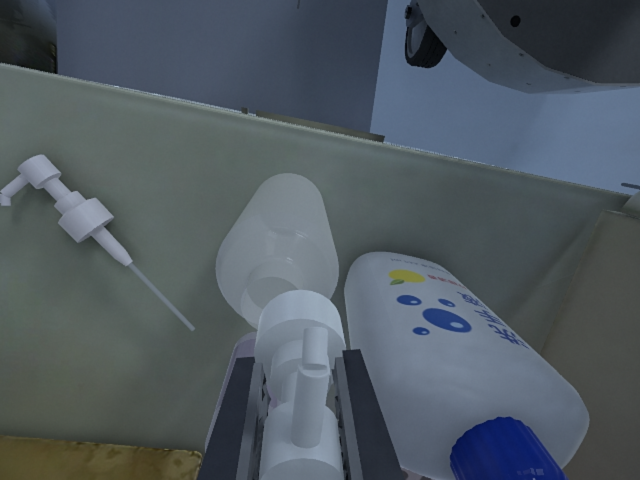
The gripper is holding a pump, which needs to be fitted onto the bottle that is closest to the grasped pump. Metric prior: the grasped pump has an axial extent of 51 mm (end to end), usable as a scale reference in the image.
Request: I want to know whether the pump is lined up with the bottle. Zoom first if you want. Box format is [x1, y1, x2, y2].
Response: [80, 90, 470, 480]
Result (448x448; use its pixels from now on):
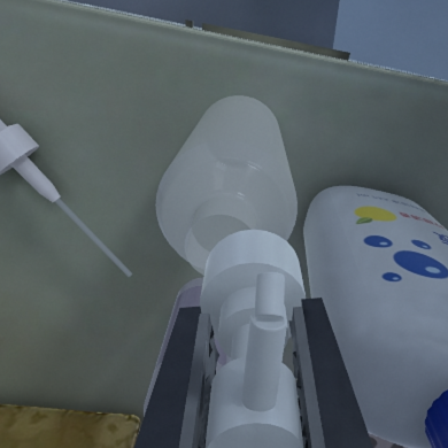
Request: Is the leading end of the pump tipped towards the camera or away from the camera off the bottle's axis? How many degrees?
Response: 1° towards
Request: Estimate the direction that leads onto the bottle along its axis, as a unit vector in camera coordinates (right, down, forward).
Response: [-0.04, -0.31, 0.95]
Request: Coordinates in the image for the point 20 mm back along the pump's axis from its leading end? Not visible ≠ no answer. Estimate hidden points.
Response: [253, 319]
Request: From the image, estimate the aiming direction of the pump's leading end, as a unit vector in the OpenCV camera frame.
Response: [-0.06, -0.33, 0.94]
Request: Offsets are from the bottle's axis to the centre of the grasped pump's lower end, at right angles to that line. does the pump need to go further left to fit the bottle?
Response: yes
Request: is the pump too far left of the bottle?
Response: no
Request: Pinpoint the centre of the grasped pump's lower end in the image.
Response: [252, 270]
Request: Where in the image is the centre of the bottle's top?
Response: [224, 225]
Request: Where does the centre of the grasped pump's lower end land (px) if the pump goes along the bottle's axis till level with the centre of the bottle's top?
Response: [253, 244]
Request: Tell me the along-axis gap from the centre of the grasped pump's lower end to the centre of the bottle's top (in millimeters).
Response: 14.7
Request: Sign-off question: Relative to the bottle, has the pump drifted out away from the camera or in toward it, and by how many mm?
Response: Out away from the camera, 5.3 mm
